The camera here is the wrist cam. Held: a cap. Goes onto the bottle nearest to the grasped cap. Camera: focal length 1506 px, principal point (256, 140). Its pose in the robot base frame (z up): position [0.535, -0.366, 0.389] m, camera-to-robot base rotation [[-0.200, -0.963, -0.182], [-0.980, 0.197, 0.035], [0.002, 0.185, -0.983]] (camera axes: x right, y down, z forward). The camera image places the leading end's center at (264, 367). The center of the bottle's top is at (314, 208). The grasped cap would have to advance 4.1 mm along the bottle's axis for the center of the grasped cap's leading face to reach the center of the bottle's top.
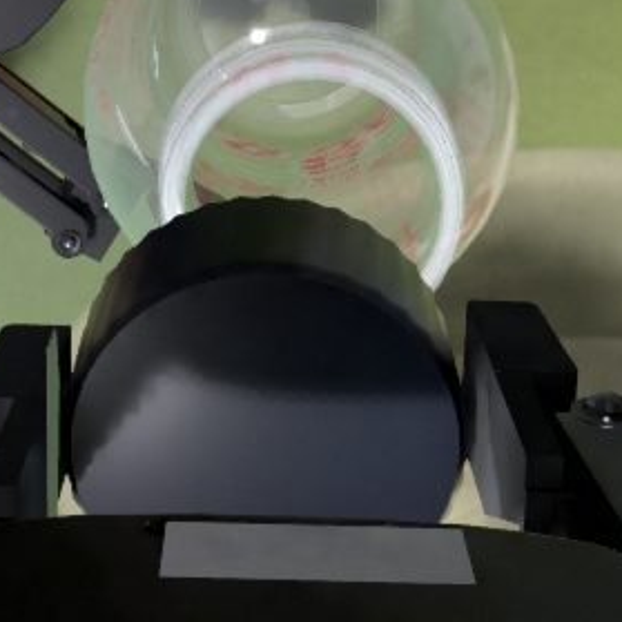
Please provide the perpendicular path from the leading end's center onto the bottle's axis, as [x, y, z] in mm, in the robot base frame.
[15.4, -8.6, 0.0]
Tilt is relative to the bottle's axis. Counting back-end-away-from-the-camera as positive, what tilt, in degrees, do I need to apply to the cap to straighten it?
-8.2 degrees
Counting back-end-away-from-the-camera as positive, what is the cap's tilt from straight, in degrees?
8.2 degrees
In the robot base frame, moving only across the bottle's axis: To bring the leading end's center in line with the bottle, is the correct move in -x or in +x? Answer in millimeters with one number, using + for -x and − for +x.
-15.4
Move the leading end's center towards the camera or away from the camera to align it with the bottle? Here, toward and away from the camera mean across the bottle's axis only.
towards
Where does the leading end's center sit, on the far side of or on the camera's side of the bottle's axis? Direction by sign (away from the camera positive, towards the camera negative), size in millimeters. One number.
16.3
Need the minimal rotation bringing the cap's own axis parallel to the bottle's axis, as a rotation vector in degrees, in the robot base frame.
[2, 8, 0]
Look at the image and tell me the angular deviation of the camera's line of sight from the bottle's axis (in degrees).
13.5
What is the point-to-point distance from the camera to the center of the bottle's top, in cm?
16.5 cm
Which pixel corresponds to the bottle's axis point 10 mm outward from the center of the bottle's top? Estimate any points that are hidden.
(317, 230)
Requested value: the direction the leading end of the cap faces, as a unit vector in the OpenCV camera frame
[0.01, -0.32, 0.95]
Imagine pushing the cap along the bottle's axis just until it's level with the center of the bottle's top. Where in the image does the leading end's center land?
(264, 355)
